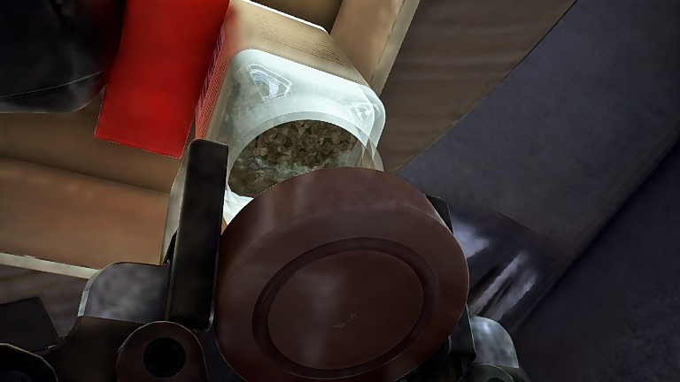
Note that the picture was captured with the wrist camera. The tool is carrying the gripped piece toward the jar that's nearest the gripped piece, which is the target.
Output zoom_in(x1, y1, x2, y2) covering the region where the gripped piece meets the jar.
zoom_in(100, 12, 470, 382)
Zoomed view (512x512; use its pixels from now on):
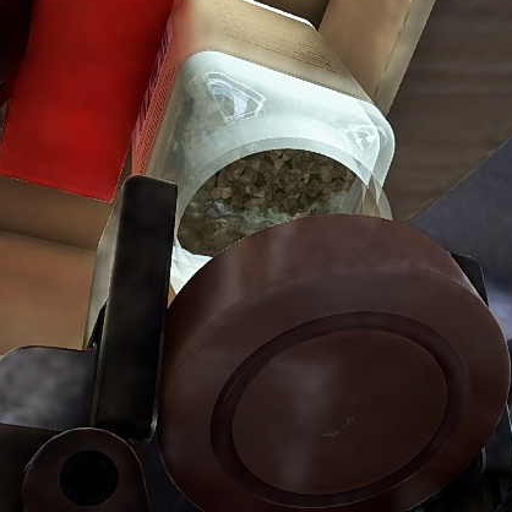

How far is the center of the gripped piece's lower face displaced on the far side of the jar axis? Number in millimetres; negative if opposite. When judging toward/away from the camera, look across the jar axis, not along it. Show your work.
Leading end at x=320, y=354, jar at x=281, y=246
Gap along the axis ≈ 30.3 mm
Pushed straight on, it lands at x=285, y=248
Its miss has a component of 3.2 px away from the camera
Scale that way ≈ 5.23 px/mm
Offset = 3.2 / 5.23 = 0.6 mm
Answer: 0.6

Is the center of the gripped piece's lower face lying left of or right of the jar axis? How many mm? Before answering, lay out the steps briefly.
Leading end at x=320, y=354, jar at x=281, y=246
Gap along the axis ≈ 30.3 mm
Pushed straight on, it lands at x=285, y=248
Its miss has a component of 2.7 px right
Scale that way ≈ 6.03 px/mm
Offset = 2.7 / 6.03 = 0.4 mm
Answer: 0.4 mm right

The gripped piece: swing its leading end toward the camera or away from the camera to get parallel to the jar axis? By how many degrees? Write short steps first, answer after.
Leading end at x=320, y=354
10 mm back along its center line: x=337, y=405
If it were straight, that would be at x=335, y=401
The difference has a component of 4.2 px away from the camera
At about 6.17 px/mm, that's 4.2 / 6.17 = 0.7 mm
Its rear end leans asin(0.7 / 10) = 4° that way, so its leading end points toward the camera
Answer: 4 degrees away

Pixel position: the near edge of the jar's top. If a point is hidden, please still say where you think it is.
x=247, y=142

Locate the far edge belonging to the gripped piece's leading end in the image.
x=355, y=460

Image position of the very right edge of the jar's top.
x=391, y=210

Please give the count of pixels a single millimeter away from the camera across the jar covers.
5.2

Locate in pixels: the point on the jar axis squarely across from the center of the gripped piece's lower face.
x=316, y=352

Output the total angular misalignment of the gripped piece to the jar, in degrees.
4
